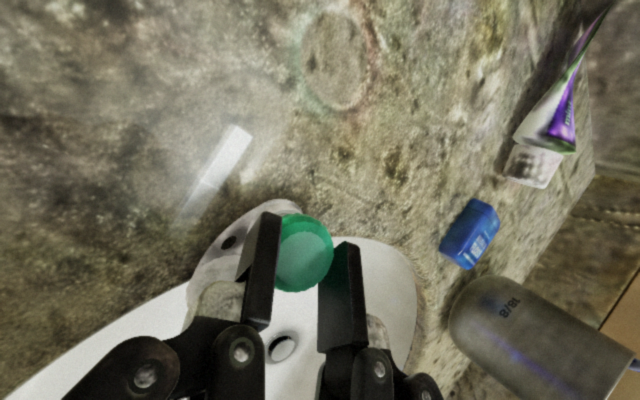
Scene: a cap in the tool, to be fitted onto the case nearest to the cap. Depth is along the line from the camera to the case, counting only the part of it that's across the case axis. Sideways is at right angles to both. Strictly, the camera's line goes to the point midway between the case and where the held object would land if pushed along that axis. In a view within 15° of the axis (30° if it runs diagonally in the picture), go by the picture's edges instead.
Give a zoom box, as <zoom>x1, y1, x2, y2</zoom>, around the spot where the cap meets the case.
<zoom>220, 160, 370, 310</zoom>
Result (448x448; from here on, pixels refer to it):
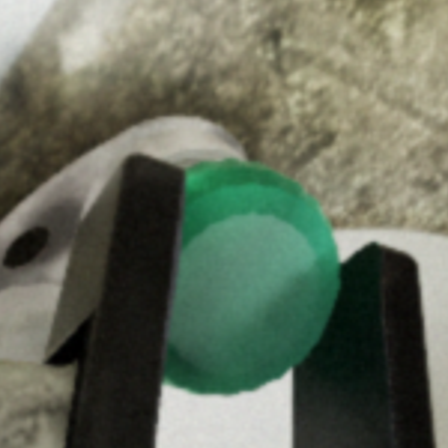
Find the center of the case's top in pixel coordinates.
[188, 234]
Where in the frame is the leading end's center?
[219, 269]
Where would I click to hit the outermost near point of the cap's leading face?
[147, 188]
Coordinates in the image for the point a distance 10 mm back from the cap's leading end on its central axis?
[243, 294]
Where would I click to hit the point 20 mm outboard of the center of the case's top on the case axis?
[253, 307]
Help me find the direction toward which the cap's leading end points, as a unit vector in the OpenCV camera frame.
[-0.40, -0.16, 0.90]
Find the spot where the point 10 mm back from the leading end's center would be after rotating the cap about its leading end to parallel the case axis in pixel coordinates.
[252, 306]
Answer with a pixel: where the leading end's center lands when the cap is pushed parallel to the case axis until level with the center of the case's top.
[199, 246]
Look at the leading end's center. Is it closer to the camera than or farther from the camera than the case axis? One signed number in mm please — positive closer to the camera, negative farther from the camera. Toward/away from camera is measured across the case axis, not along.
-3.0
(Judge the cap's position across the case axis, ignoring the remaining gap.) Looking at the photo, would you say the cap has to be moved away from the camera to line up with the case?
No
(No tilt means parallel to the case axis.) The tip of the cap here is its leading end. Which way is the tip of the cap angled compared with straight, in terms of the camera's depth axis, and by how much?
Away from the camera, 14°
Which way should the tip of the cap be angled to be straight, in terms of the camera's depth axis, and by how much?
Toward the camera, 14°
